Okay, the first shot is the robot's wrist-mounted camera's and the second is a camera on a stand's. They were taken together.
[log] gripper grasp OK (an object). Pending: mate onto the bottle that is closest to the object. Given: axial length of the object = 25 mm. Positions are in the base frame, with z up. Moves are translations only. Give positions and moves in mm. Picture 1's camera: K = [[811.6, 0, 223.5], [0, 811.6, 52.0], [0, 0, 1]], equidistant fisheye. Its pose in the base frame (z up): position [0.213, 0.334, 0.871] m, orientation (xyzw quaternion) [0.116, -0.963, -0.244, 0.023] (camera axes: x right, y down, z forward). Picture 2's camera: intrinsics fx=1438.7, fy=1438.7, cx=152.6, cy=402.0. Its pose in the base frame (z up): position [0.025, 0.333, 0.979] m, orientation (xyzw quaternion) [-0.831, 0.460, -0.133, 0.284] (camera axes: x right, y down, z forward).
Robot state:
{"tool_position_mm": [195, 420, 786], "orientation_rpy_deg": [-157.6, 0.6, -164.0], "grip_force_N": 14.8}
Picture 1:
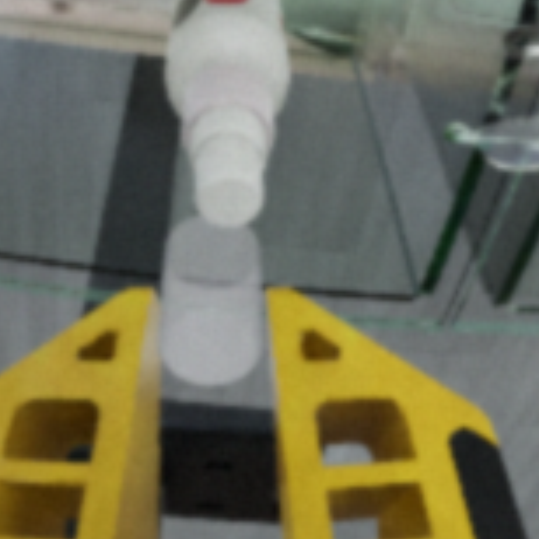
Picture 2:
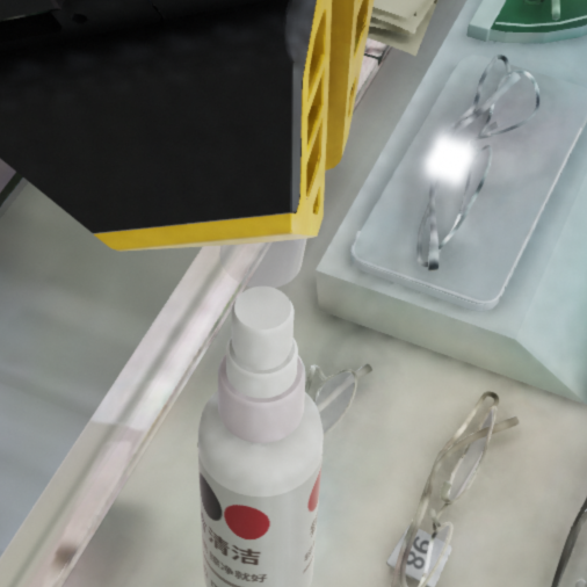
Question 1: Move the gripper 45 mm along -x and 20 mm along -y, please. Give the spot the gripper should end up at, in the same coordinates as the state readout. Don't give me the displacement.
[150, 400, 786]
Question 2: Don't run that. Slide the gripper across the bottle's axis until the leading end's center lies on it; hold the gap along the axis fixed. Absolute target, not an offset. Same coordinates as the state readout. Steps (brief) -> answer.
Now at [195, 420, 786]
Move by [-2, -2, 0]
x: 195 - 2 = 193
y: 420 - 2 = 418
z: 786 + 0 = 786
So: [193, 418, 786]
